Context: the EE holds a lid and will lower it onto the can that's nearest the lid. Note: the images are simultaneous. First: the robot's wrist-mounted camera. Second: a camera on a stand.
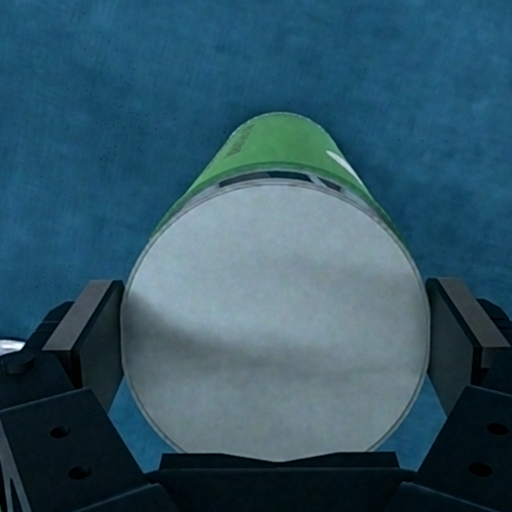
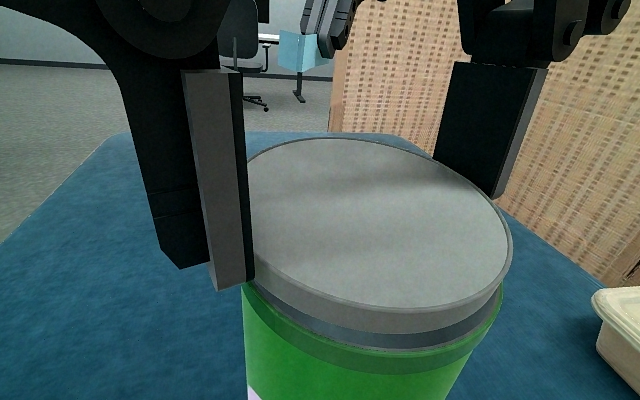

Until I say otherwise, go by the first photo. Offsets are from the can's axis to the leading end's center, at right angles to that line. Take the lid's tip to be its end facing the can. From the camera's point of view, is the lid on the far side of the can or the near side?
The far side
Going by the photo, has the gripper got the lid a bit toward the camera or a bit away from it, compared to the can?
A bit away from the camera, 3.7 mm.
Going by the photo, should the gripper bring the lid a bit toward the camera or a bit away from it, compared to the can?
A bit toward the camera, 3.7 mm.
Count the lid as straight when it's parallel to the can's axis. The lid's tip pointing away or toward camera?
away
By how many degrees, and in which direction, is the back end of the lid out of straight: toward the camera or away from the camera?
5°, toward the camera
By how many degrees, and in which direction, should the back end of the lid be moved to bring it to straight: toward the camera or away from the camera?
5°, away from the camera
